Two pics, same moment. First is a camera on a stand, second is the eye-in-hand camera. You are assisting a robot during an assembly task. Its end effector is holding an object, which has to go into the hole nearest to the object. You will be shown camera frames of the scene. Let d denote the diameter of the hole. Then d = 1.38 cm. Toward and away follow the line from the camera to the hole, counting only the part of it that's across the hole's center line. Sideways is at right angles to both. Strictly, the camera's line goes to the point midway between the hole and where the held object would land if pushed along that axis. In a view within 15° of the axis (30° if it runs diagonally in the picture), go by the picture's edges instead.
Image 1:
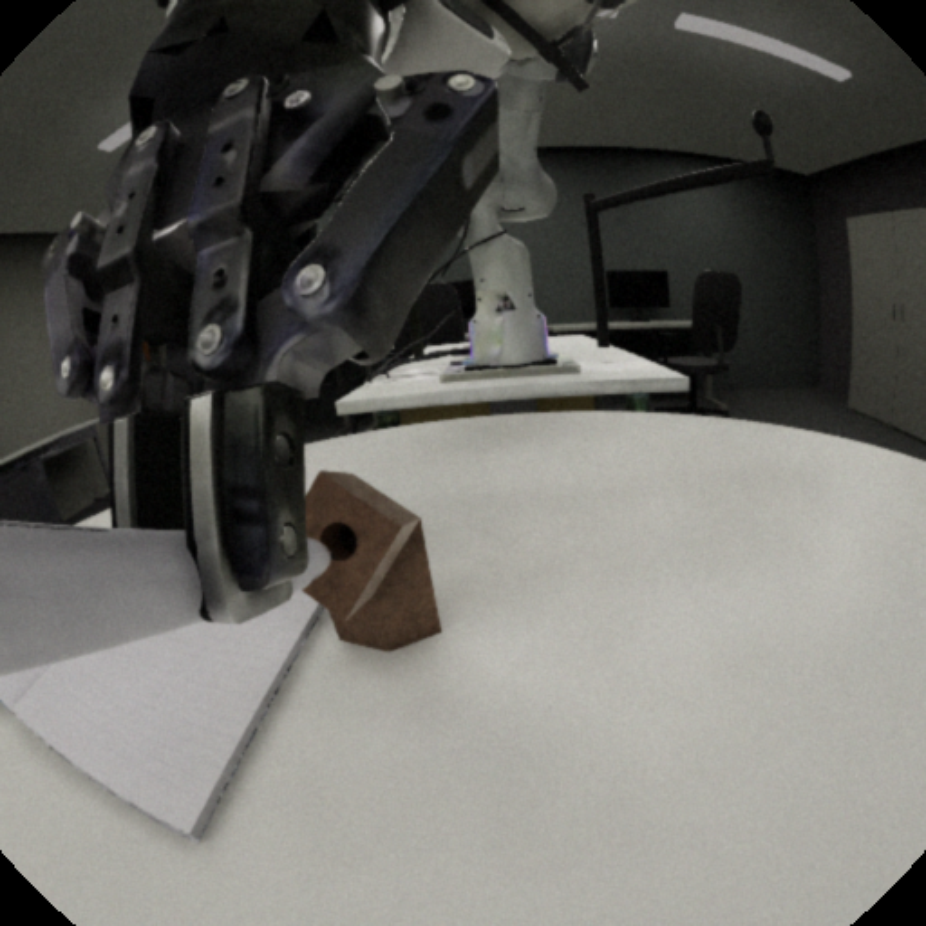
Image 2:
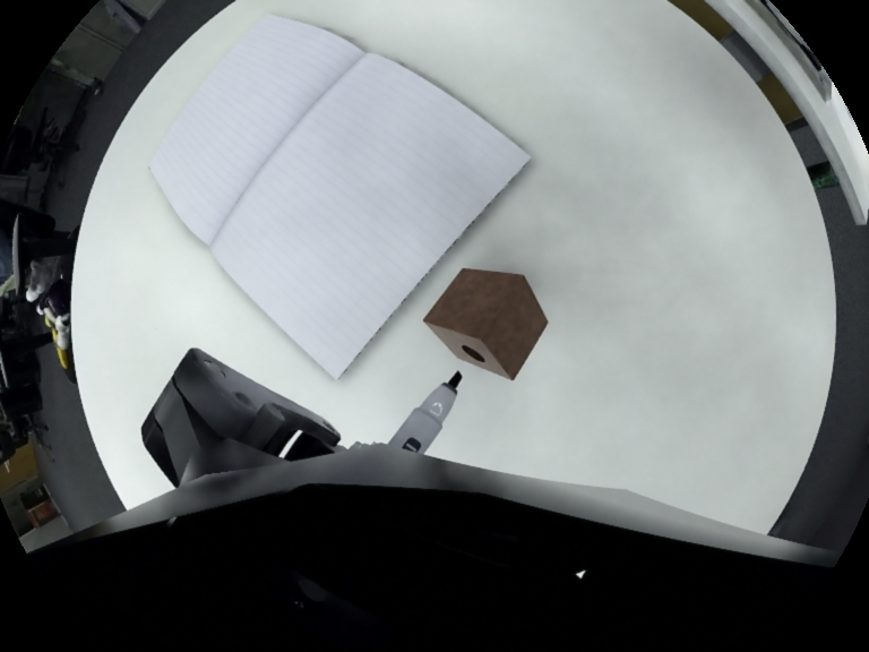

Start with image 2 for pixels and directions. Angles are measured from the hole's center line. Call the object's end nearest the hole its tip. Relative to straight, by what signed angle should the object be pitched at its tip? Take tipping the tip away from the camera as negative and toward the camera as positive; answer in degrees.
+5°
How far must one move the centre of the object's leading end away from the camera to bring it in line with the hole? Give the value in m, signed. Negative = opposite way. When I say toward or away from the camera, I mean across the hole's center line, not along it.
-0.003
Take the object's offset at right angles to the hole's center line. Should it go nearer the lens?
Yes
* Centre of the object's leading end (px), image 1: (329, 554)
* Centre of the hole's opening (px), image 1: (338, 541)
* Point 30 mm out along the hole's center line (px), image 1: (301, 555)
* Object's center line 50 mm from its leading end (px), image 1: (241, 569)
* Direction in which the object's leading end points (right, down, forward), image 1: [0.09, 0.14, 0.99]
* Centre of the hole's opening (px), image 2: (473, 353)
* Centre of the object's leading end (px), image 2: (460, 373)
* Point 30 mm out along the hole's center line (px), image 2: (438, 404)
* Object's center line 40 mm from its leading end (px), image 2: (412, 439)
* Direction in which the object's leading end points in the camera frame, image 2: [0.58, -0.74, 0.34]
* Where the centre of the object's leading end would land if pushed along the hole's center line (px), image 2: (472, 355)
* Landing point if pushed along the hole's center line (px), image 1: (341, 550)
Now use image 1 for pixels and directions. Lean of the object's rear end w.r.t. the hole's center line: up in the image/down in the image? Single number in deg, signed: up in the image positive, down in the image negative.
+5
